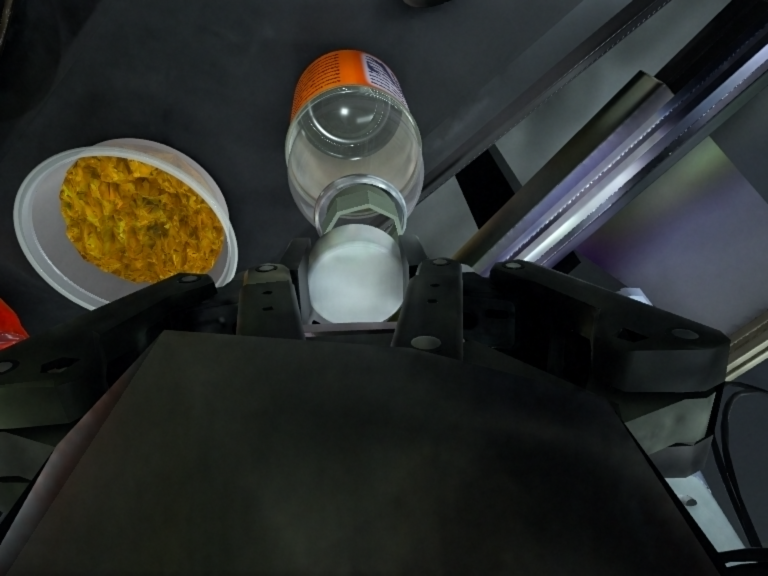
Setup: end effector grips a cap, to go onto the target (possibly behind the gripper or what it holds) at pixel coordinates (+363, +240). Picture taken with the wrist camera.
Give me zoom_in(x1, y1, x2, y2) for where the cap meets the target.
zoom_in(230, 160, 410, 340)
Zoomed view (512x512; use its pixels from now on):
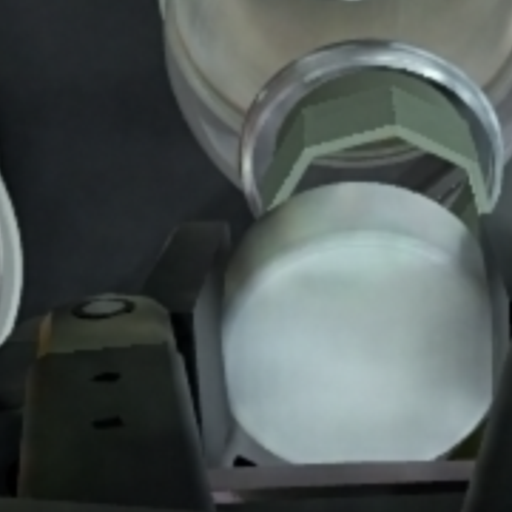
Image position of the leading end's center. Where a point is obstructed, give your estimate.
(358, 306)
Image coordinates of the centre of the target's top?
(381, 228)
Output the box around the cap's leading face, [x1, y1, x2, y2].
[219, 181, 494, 418]
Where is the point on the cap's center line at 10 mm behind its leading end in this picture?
(360, 349)
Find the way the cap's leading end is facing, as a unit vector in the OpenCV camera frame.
[-0.08, -0.55, 0.83]
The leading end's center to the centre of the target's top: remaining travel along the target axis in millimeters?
4.2 mm
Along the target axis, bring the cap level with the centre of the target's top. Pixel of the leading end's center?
(356, 287)
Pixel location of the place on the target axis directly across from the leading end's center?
(383, 247)
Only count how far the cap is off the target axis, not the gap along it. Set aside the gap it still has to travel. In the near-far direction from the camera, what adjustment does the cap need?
Move it nearer the camera.
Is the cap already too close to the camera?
No
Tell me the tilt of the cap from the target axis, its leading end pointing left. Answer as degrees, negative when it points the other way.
0
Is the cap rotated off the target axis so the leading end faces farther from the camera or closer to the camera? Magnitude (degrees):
Farther, 5°
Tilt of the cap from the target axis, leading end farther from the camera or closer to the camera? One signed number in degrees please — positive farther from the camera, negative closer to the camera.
5
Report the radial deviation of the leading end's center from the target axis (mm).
9.3 mm
